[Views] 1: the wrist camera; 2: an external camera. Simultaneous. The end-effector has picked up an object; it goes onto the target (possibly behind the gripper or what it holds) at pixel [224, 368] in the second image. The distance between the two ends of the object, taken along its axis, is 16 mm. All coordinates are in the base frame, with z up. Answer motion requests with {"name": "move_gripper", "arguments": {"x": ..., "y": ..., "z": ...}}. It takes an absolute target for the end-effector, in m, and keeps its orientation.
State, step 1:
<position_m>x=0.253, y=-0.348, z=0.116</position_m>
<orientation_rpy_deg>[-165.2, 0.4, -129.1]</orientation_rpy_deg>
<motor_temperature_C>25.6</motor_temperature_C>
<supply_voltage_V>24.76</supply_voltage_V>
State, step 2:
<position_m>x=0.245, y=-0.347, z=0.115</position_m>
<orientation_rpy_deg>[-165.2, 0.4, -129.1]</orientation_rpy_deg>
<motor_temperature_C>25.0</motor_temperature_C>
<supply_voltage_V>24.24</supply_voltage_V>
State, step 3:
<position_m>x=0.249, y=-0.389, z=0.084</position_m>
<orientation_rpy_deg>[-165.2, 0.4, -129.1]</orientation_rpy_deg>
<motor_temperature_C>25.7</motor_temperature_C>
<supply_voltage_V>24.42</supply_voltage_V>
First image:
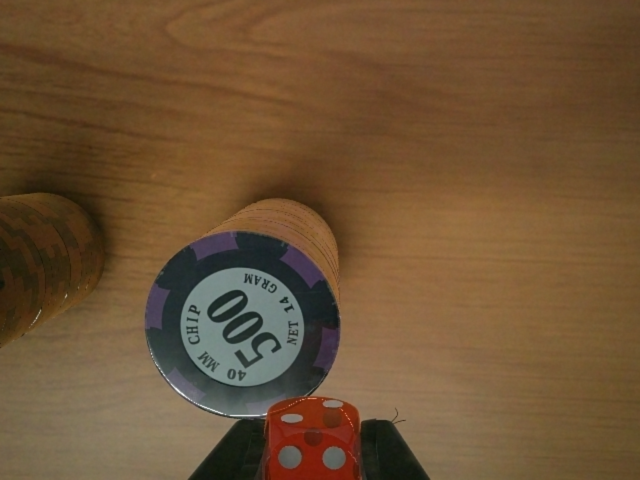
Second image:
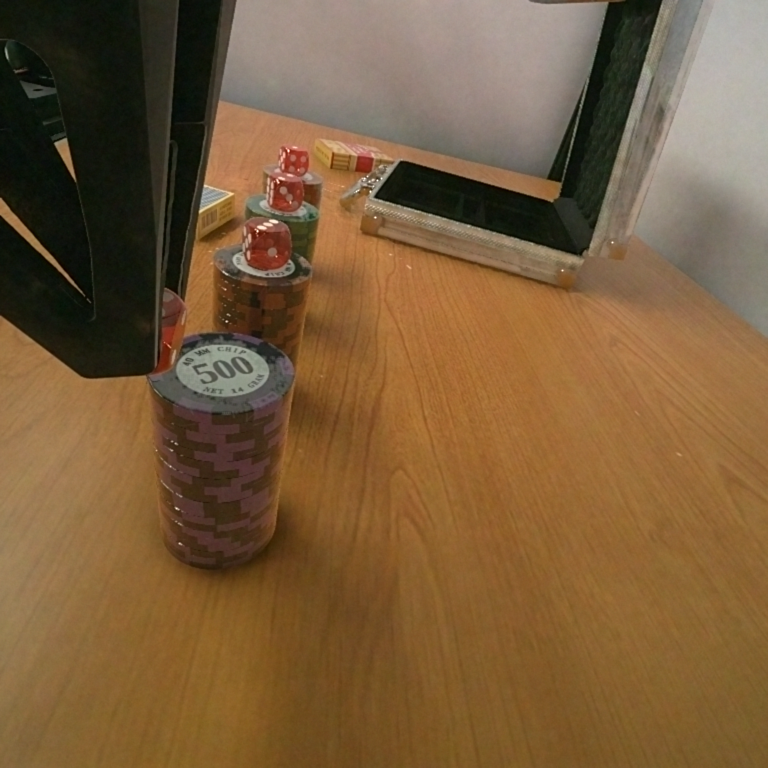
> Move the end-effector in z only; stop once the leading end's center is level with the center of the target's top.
{"name": "move_gripper", "arguments": {"x": 0.249, "y": -0.389, "z": 0.072}}
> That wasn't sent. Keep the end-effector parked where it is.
{"name": "move_gripper", "arguments": {"x": 0.249, "y": -0.389, "z": 0.084}}
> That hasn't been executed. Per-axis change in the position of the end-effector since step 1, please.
x=-0.004, y=-0.041, z=-0.032
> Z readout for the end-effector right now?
0.084
